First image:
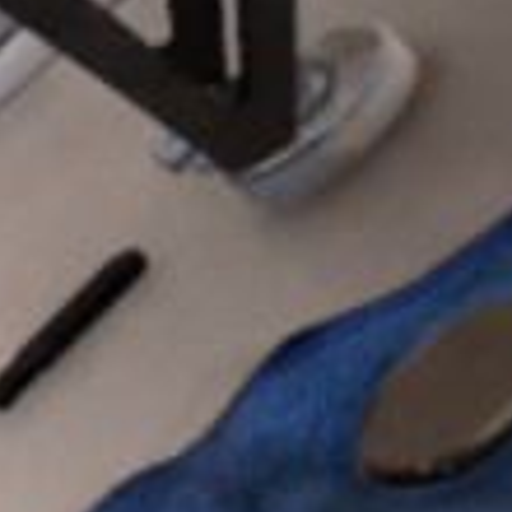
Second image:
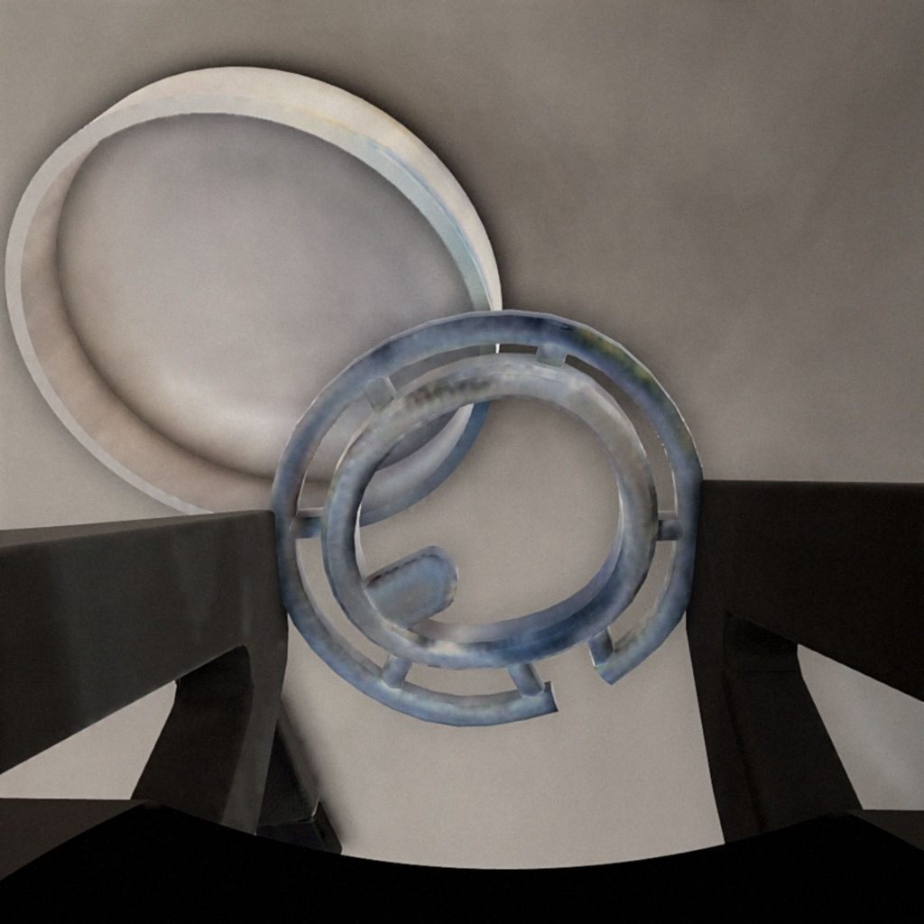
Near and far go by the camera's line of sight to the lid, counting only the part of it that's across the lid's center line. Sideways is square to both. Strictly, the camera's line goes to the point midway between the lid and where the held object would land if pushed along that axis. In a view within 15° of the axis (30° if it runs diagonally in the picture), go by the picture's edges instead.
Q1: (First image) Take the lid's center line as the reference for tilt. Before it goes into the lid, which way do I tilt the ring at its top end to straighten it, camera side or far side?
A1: Far side
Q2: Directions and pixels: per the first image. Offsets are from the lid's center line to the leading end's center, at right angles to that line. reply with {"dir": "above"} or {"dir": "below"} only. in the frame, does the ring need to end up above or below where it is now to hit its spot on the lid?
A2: {"dir": "above"}
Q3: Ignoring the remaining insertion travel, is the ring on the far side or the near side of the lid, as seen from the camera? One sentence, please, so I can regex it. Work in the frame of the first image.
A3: It is on the near side.
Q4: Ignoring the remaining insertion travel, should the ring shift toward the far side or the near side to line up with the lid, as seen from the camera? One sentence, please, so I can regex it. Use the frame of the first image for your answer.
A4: It should shift toward the far side.
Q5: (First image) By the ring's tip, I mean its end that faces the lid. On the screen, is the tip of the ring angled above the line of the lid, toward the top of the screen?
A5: No
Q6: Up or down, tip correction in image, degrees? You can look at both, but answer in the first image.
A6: Up 14°
